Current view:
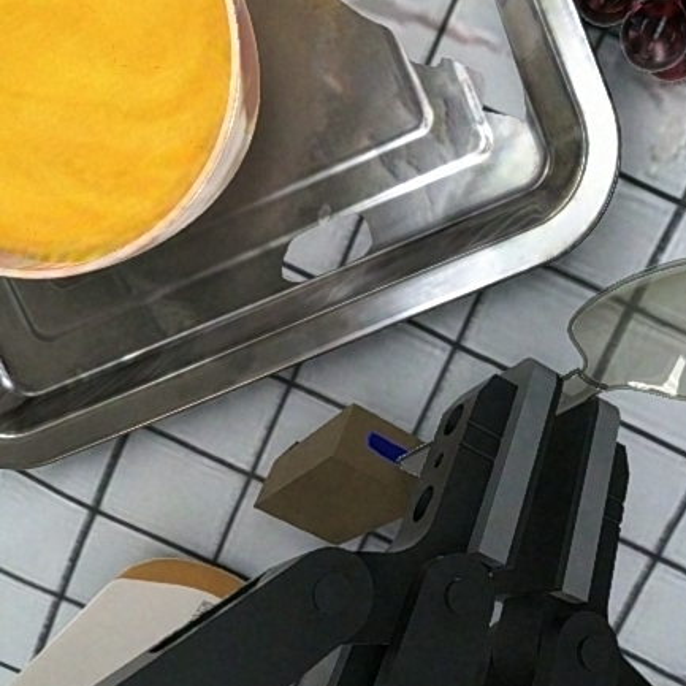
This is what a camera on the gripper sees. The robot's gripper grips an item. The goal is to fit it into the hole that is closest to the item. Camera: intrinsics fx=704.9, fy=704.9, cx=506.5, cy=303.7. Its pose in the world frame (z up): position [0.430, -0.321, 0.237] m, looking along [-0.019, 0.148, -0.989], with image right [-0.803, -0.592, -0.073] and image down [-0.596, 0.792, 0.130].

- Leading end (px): [408, 470]
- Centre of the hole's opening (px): [390, 450]
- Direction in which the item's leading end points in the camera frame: [-0.49, 0.38, 0.78]
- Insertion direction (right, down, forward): [-0.60, 0.43, 0.68]
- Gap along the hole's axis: 0.7 mm
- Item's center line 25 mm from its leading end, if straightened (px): [459, 444]
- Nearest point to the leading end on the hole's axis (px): [391, 450]
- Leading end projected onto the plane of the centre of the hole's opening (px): [407, 471]

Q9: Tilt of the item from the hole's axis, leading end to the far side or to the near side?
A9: Far side

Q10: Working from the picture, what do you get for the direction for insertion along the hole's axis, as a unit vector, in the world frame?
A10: [0.21, 0.79, -0.57]

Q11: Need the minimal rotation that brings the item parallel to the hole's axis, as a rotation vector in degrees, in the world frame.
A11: [8, -4, -2]

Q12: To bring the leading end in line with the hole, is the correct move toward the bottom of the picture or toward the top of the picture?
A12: Up

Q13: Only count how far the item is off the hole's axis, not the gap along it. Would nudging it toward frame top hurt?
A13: No

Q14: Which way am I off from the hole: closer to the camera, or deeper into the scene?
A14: Deeper into the scene.

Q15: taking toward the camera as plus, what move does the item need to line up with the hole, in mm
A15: +1.8 mm

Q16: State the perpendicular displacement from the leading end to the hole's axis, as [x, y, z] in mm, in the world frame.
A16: [7.1, -1.9, 0.0]
